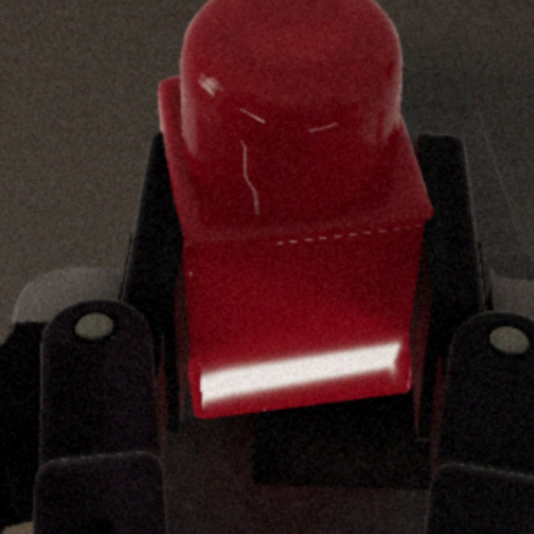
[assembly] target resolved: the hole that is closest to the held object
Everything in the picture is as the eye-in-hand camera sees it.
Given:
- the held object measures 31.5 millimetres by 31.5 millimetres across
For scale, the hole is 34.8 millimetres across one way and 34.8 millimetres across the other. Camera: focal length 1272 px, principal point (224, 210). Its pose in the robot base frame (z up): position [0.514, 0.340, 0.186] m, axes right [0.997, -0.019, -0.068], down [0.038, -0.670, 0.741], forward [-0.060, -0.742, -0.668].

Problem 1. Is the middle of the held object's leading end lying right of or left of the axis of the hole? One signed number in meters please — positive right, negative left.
-0.013
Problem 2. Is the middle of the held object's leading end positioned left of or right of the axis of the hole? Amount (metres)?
left, 0.013 m
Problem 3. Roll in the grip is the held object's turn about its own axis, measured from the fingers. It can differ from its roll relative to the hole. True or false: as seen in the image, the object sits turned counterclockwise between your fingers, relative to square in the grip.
True
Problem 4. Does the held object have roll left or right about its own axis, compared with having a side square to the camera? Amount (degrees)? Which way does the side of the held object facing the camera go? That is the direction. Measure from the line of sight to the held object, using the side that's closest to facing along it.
right, 10°
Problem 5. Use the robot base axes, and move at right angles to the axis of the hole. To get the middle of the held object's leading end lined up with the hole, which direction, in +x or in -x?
+x
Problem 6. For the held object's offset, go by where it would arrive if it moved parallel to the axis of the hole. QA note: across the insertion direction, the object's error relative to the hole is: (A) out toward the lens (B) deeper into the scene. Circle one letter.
B
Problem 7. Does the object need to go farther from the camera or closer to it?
Closer to the camera, by 1 mm.
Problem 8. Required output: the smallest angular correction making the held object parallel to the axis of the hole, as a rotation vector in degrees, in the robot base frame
[0, 0, 0]
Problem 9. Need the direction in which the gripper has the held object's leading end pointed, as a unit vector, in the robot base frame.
[0.01, -1.00, 0.00]
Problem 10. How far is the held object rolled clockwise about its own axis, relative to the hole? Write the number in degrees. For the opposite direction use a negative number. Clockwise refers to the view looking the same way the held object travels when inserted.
-11
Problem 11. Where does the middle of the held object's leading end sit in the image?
(286, 319)
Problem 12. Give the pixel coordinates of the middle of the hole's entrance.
(366, 389)
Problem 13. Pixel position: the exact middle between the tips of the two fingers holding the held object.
(303, 184)
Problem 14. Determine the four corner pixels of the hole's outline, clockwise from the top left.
(259, 299), (469, 304), (488, 492), (252, 484)
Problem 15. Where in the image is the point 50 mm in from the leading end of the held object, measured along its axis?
(290, 68)
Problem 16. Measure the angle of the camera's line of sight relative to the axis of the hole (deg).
34°
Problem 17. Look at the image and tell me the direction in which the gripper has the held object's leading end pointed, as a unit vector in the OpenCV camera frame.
[0.02, 0.67, 0.74]
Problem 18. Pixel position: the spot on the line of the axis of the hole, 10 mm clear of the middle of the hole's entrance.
(371, 352)
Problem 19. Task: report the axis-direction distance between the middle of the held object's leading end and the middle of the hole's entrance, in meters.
0.015 m
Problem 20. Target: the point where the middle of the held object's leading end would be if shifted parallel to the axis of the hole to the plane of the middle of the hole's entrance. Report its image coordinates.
(284, 375)
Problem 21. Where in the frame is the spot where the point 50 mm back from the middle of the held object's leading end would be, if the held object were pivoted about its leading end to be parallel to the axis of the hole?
(293, 68)
